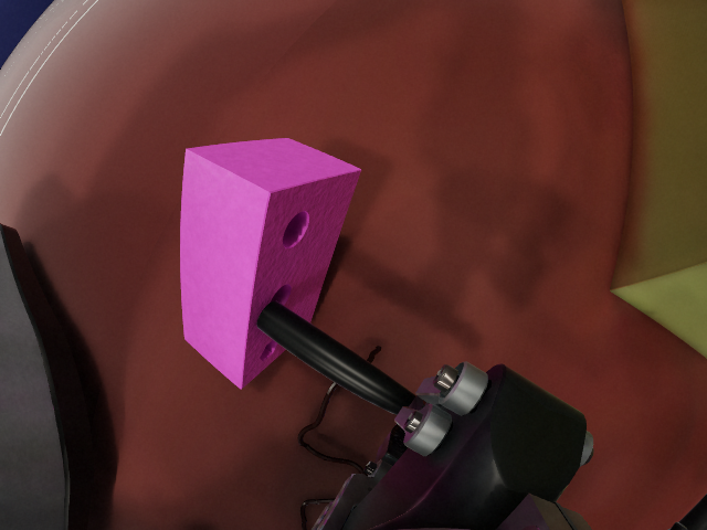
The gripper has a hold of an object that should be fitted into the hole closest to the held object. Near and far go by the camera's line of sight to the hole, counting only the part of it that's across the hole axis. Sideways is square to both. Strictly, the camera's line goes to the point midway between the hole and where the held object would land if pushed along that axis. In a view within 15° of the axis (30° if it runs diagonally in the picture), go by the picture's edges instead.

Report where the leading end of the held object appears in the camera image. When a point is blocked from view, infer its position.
[266, 313]
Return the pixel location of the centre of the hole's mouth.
[280, 299]
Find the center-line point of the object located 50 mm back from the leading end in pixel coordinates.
[338, 362]
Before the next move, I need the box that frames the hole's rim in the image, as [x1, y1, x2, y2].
[268, 284, 291, 314]
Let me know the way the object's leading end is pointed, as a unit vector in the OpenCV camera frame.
[-0.84, -0.50, 0.20]
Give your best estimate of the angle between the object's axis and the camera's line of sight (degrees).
70°
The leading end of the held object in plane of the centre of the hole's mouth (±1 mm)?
yes
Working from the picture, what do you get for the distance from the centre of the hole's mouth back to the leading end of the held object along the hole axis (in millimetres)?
0.7 mm
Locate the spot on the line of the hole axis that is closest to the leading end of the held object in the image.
[280, 300]
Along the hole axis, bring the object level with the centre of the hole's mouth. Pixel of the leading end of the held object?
[265, 313]
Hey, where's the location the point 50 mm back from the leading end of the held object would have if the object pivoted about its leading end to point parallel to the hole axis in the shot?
[337, 362]
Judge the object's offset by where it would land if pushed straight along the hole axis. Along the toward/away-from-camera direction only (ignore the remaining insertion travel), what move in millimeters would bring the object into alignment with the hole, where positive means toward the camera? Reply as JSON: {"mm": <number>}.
{"mm": -5.8}
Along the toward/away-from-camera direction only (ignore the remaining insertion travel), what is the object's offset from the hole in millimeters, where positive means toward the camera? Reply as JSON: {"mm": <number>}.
{"mm": 5.8}
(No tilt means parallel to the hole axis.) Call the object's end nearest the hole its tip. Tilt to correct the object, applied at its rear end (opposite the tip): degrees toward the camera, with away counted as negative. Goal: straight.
3°
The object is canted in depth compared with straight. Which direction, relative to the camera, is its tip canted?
Toward the camera
